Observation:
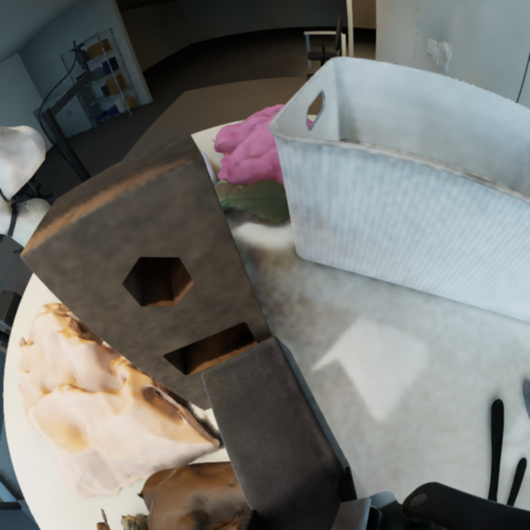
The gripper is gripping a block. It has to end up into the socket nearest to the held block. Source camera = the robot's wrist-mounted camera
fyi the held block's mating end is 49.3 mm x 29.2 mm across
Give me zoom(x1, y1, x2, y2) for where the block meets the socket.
zoom(110, 240, 400, 530)
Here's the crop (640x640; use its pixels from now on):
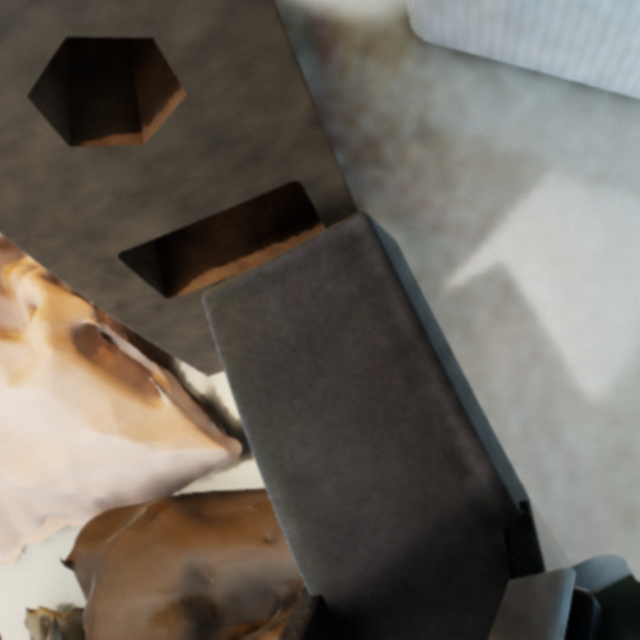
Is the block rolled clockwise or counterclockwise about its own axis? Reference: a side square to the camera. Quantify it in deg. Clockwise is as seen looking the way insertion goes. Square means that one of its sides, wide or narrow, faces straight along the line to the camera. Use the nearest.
counterclockwise, 17°
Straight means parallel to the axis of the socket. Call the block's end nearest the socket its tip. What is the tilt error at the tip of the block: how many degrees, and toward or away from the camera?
6° toward the camera
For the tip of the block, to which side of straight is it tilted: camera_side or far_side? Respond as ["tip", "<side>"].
["tip", "camera_side"]
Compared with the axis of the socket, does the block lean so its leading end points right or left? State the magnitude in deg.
left, 1°
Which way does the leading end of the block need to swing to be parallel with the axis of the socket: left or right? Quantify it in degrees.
right, 1°
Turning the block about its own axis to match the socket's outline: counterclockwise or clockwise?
clockwise
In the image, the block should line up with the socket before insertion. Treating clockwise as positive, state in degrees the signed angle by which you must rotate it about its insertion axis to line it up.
+11°
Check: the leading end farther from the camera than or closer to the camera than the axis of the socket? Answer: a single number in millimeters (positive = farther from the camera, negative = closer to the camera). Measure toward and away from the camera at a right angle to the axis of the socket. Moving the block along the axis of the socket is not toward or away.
8.4
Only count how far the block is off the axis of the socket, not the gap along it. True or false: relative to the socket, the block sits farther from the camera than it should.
True
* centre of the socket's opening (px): (226, 246)
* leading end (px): (300, 264)
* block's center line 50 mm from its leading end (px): (372, 436)
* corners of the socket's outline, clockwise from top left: (114, 254), (299, 178), (329, 235), (168, 300)
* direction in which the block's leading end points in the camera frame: [-0.37, -0.67, 0.64]
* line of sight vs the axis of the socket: 58°
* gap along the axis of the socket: 7.1 mm
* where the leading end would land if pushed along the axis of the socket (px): (292, 243)
